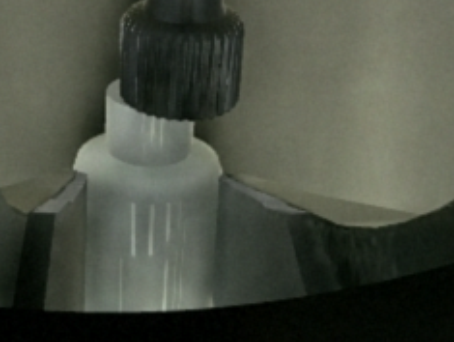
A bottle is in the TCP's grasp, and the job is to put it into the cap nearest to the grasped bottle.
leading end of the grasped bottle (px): (151, 91)
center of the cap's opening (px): (178, 96)
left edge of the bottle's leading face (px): (106, 89)
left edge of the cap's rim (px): (129, 94)
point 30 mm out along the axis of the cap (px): (167, 279)
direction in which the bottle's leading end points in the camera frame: [0.04, -0.88, -0.47]

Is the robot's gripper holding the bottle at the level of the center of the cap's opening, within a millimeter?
yes
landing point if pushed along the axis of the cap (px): (151, 89)
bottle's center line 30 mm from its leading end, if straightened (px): (142, 272)

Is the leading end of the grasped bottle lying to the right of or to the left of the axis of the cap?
left

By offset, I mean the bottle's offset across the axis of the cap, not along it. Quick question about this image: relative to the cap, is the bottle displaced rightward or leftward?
It's displaced leftward.

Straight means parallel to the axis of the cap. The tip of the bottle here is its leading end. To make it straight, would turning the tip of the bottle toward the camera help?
Yes

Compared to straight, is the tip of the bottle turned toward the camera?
No
